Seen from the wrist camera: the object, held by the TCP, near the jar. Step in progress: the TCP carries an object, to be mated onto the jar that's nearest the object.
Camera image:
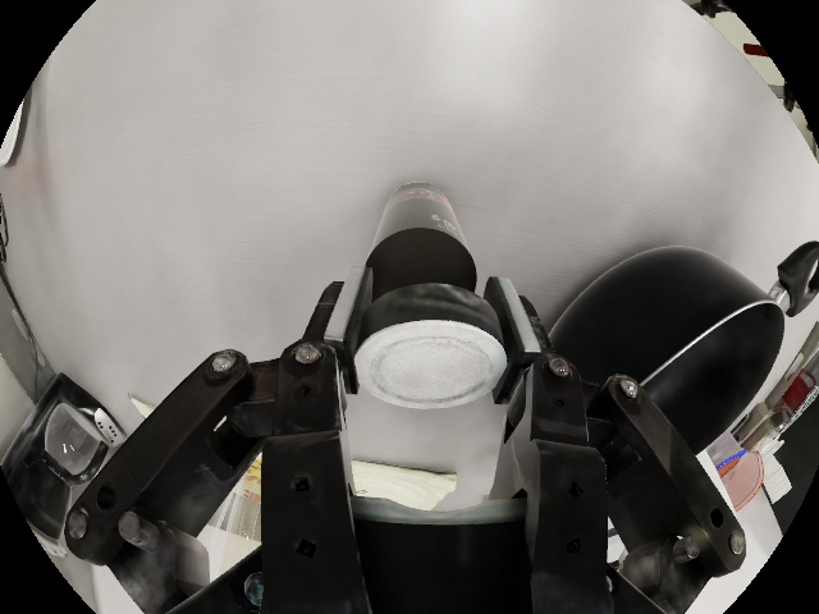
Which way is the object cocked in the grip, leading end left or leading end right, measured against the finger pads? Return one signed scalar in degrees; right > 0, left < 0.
-1.1
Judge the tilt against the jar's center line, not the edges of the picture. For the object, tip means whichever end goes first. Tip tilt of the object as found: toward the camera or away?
As found, the tip is tilted 11.4° toward the camera.
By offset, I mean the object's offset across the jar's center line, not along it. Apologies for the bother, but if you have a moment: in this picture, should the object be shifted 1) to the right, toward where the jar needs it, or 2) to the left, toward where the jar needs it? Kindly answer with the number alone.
2
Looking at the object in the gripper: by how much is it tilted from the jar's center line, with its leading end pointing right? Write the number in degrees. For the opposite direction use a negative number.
0.8
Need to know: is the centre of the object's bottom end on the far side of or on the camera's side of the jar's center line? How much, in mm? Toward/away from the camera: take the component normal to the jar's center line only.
far side, 3.5 mm
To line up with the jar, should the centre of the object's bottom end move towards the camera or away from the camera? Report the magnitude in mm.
towards, 3.5 mm
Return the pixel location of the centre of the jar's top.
(420, 282)
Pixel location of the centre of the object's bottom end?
(429, 337)
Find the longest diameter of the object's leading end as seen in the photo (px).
141 px
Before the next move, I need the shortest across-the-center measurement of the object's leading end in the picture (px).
91 px
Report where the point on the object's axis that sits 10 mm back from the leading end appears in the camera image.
(430, 366)
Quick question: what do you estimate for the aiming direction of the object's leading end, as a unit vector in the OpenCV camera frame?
[0.02, -0.71, 0.71]
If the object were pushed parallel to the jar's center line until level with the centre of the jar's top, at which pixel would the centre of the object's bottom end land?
(426, 290)
